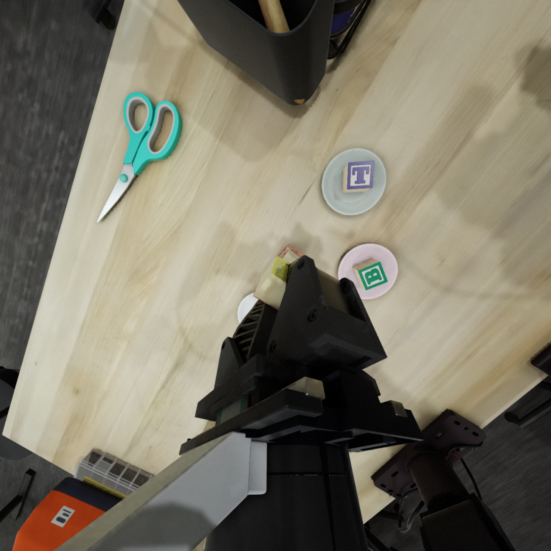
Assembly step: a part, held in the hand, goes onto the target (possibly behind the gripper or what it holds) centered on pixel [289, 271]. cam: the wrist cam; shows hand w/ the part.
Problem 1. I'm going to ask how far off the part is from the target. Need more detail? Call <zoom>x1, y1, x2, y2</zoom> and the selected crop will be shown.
<zoom>250, 230, 350, 330</zoom>
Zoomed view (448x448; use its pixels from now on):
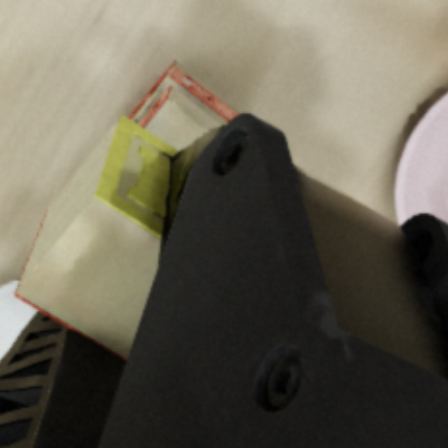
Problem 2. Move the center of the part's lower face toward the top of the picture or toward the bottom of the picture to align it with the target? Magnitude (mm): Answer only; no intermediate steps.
1.7 mm down
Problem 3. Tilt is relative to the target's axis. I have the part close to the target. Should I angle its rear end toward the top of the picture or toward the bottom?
Top
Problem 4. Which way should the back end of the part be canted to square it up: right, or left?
It should be canted right.
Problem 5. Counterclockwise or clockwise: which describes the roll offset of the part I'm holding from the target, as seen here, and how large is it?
Counterclockwise, 3°.
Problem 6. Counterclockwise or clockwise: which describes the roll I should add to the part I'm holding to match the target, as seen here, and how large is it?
Clockwise, 3°.
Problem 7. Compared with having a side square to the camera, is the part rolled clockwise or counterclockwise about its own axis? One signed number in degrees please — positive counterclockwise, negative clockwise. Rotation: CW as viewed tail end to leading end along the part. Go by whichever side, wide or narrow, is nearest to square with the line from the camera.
-22
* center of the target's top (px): [176, 184]
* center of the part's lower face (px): [140, 200]
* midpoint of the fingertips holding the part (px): [120, 212]
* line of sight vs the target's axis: 12°
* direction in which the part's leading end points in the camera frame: [0.16, -0.56, 0.81]
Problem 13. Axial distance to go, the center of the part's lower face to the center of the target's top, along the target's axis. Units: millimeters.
Hard to tell when looking along the axis: about 10 to 33 mm. A look from the side would settle it.
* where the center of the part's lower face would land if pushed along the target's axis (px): [148, 176]
